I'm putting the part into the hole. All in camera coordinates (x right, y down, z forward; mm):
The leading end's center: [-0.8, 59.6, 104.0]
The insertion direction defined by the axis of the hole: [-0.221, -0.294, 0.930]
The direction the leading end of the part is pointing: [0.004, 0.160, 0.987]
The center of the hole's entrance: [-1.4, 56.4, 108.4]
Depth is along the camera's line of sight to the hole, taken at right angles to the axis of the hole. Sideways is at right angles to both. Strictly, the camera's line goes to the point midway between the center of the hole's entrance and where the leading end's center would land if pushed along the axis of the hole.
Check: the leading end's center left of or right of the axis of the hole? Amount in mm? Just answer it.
0.9 mm left

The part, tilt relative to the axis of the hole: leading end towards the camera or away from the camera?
away

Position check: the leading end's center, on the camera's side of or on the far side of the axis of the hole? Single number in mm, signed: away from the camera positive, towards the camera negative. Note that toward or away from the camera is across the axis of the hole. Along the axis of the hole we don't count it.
1.6

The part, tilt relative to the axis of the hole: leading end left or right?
right
